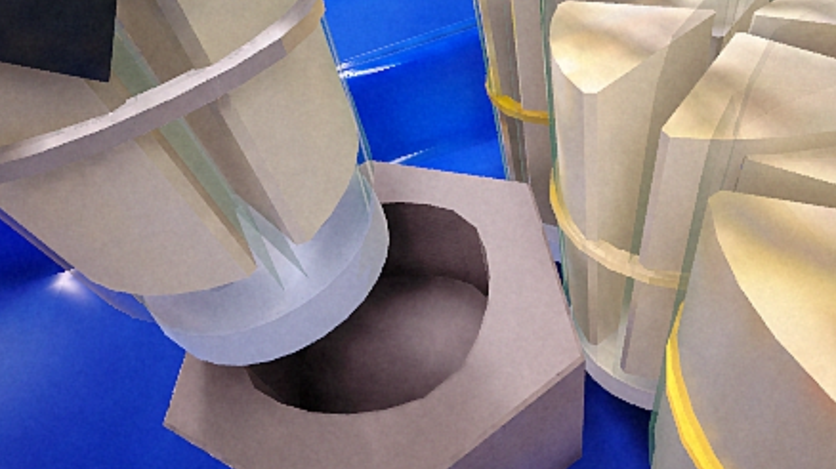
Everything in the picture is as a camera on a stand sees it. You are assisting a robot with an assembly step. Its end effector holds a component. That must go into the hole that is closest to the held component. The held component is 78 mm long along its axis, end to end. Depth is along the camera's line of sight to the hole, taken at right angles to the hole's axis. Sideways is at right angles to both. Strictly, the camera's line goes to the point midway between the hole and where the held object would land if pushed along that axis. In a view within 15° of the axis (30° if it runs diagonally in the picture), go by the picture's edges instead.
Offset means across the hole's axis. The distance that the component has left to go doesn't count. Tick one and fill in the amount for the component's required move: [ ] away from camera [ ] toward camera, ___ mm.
Toward camera, 6.5 mm
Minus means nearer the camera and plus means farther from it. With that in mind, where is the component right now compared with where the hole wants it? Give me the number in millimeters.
+6.5 mm
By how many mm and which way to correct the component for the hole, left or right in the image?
9.0 mm right
